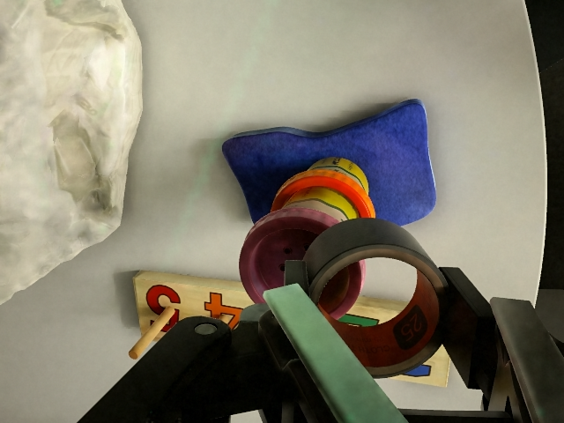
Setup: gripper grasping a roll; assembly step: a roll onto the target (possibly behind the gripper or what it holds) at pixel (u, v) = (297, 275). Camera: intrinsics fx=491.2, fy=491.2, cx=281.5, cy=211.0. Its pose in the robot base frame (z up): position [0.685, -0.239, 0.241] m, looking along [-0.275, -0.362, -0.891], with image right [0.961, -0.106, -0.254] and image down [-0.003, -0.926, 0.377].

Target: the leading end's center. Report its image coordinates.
(364, 278)
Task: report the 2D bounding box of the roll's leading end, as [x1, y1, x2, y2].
[299, 216, 429, 336]
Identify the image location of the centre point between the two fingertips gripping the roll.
(367, 286)
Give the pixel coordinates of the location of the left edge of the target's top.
(238, 254)
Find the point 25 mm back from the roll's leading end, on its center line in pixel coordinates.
(377, 312)
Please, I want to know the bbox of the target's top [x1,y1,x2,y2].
[238, 218, 360, 328]
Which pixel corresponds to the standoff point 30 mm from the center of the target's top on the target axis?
(276, 319)
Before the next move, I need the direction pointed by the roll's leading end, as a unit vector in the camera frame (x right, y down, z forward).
[0.00, -0.28, 0.96]
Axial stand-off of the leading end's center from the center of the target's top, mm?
10 mm
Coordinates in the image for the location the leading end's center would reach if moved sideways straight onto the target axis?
(290, 289)
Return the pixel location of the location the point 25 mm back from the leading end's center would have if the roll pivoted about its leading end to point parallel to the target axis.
(355, 319)
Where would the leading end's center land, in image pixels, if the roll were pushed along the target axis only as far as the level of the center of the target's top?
(367, 265)
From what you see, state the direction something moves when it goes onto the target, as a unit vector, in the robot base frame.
[0.00, 0.00, -1.00]
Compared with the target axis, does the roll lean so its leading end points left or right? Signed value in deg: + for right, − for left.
-13
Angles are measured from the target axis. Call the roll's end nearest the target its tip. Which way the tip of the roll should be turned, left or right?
It should be turned to the right.
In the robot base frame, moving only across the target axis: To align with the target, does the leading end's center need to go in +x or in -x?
-x
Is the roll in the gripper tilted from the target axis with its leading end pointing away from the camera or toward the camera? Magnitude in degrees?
away, 10 deg
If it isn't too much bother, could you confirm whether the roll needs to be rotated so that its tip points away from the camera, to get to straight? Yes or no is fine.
No
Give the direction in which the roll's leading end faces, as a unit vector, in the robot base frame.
[-0.27, -0.09, -0.96]
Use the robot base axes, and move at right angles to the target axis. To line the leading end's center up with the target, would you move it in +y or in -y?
-y
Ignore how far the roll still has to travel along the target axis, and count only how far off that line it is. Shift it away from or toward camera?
Away
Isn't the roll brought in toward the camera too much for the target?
Yes
